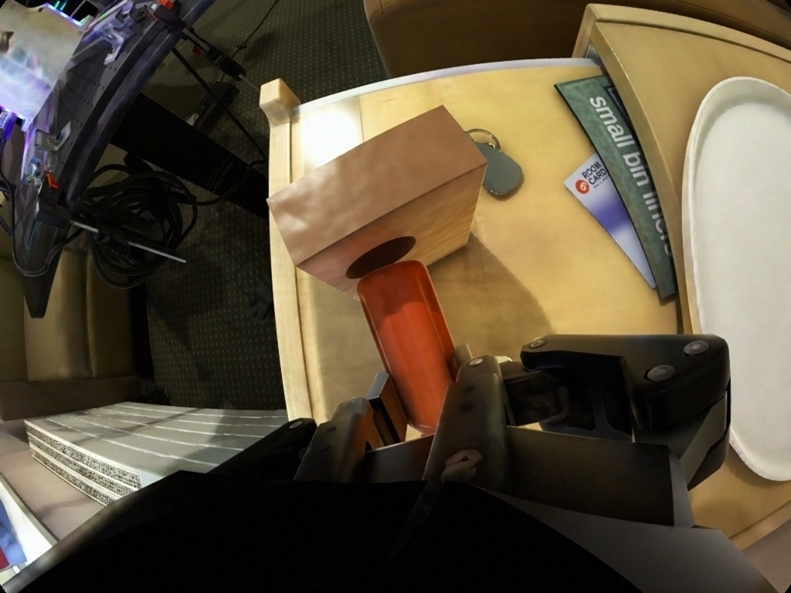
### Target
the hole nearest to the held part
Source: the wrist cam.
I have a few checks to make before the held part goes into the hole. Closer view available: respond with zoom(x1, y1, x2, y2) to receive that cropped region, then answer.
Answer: zoom(290, 190, 540, 440)
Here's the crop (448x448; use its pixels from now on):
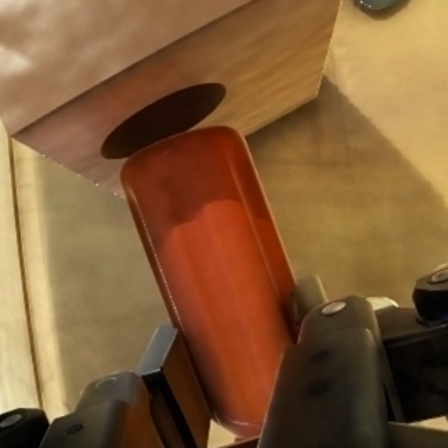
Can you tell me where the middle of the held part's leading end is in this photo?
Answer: (175, 143)
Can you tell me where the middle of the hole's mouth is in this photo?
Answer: (164, 122)
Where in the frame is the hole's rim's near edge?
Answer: (152, 102)
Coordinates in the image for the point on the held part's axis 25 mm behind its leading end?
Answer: (212, 245)
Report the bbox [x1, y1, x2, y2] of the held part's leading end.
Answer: [119, 120, 230, 163]
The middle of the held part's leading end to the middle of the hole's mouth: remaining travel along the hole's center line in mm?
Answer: 4.7 mm
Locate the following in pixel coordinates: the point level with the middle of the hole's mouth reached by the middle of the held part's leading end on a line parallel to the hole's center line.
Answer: (166, 126)
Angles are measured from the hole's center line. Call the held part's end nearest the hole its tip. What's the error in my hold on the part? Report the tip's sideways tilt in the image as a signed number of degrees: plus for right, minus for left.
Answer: 8.8°
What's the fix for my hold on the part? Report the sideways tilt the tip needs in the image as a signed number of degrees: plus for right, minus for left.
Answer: -8.8°
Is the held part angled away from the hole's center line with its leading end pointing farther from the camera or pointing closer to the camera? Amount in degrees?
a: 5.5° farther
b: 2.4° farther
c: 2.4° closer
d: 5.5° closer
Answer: d
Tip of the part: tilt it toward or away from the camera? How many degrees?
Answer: Away, 5.5°
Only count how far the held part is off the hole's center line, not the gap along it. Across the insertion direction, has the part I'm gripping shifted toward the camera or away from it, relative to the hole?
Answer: It has shifted away from the camera.
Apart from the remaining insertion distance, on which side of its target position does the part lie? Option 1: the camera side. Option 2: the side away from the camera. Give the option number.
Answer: 2
